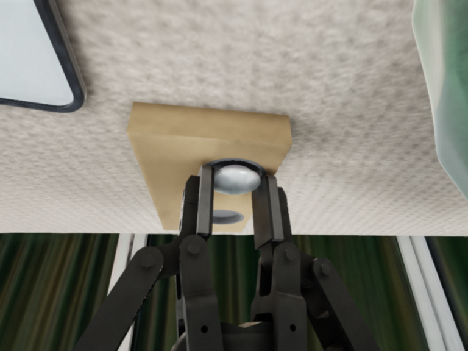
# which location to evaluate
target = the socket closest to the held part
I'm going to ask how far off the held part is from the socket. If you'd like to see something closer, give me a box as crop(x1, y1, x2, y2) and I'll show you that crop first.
crop(160, 100, 280, 220)
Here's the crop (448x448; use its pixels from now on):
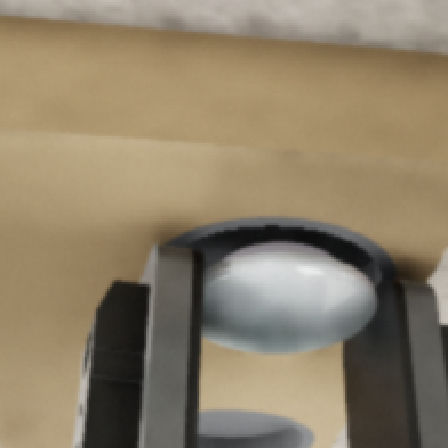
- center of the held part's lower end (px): (278, 275)
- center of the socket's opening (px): (270, 282)
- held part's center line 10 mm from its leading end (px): (279, 333)
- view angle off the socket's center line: 62°
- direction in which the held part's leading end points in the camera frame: [-0.02, -0.87, 0.49]
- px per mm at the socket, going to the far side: 2.9
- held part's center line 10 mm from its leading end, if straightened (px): (278, 334)
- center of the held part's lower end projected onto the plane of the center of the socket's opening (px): (278, 272)

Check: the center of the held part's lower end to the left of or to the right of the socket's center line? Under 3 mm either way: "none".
none

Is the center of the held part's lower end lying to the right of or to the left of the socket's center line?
right

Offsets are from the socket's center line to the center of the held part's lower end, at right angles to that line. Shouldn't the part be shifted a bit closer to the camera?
No
